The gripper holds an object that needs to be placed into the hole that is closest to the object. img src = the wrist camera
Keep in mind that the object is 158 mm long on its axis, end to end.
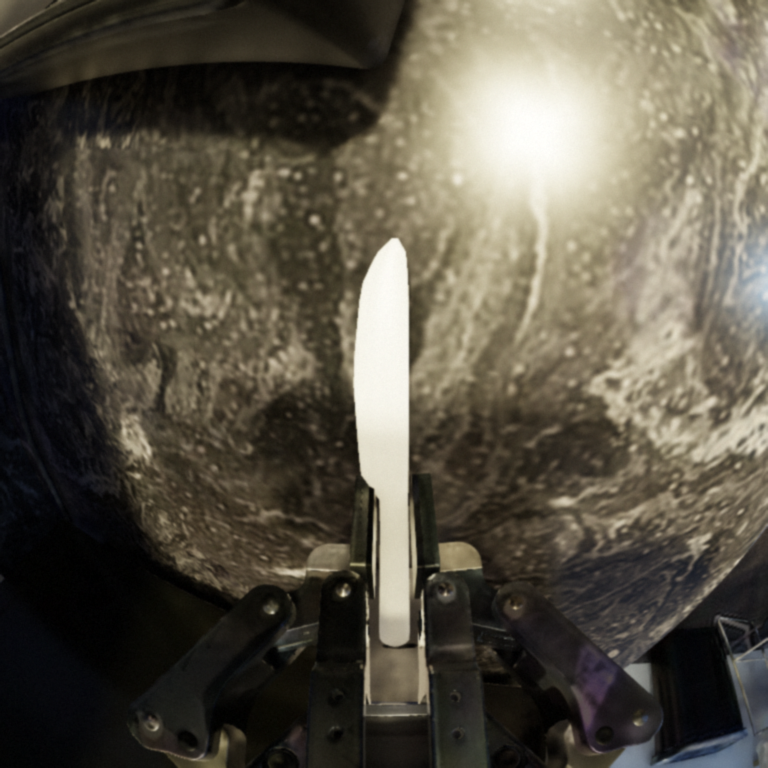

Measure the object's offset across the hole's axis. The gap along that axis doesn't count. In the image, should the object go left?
No

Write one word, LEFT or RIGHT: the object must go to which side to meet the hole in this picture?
RIGHT

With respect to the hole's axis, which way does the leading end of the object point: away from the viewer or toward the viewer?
toward

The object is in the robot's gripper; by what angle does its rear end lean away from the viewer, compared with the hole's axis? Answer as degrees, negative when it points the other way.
10

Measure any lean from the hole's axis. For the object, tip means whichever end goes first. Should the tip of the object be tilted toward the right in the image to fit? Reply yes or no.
yes

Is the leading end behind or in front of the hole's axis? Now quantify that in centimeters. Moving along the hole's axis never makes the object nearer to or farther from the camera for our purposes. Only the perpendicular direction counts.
0.05 cm behind

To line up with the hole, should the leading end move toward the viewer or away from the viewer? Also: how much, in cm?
0.05 cm toward
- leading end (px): (394, 645)
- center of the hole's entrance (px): (399, 646)
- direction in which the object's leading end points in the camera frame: [0.04, 0.96, 0.26]
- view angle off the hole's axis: 25°
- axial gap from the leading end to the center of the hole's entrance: 0.08 cm
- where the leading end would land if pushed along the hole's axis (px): (394, 646)
